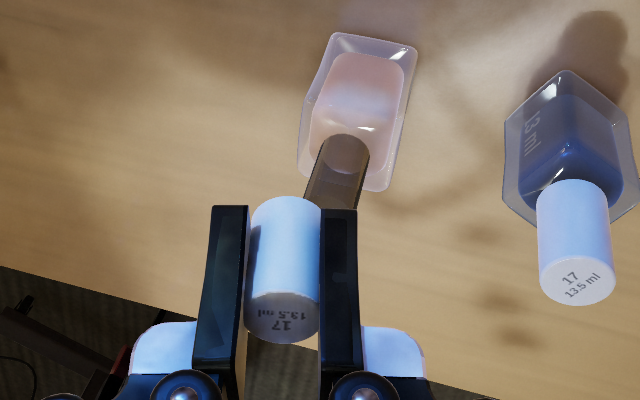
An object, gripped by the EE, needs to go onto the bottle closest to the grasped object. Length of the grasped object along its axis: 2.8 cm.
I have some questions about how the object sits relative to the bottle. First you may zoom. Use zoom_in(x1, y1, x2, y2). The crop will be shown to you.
zoom_in(160, 70, 420, 330)
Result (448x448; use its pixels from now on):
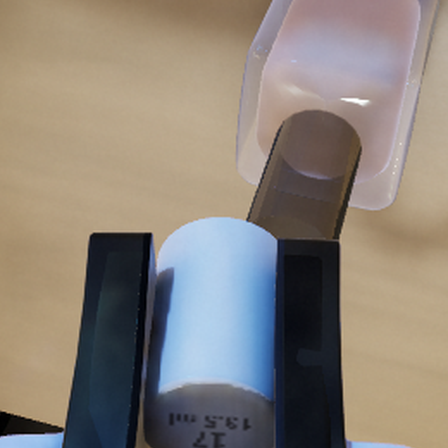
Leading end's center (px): (223, 266)
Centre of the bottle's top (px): (286, 252)
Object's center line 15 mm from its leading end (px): (216, 349)
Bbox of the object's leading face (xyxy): [157, 216, 288, 313]
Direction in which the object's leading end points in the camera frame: [0.02, -0.65, 0.76]
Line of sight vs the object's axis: 42°
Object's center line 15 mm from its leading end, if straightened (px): (193, 348)
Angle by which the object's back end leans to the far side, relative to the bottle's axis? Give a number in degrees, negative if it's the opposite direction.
-3
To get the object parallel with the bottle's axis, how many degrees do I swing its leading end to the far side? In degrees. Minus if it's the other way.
-3
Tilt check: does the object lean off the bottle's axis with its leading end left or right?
Left
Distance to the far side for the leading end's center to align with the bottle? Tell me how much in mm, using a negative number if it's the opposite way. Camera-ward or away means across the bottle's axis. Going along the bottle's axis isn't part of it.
+1.6
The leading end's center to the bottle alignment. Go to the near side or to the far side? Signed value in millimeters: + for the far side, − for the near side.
+1.6
